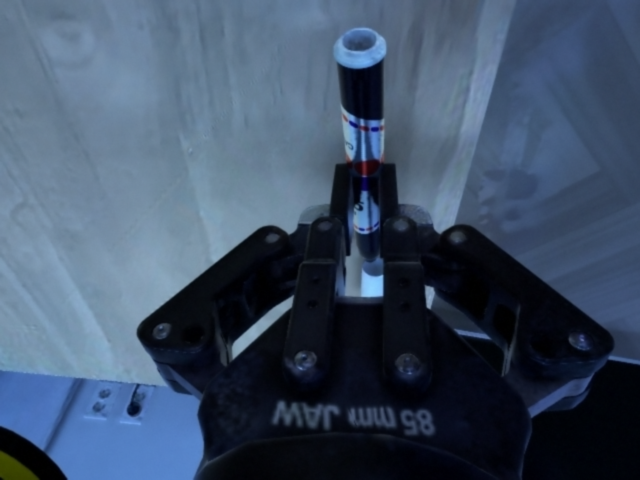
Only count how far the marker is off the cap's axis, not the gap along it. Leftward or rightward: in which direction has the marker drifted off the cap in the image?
Leftward
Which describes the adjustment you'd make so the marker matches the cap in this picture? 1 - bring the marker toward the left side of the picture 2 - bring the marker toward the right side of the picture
2
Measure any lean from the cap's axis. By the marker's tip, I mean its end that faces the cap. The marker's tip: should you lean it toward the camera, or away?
toward
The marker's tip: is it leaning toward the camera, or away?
away
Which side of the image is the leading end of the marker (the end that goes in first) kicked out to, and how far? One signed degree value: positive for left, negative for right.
-3.2°
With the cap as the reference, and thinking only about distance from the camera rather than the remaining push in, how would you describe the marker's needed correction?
Closer to the camera
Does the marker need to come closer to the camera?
Yes.
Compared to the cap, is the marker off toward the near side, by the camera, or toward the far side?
Toward the far side, 2.3 mm.
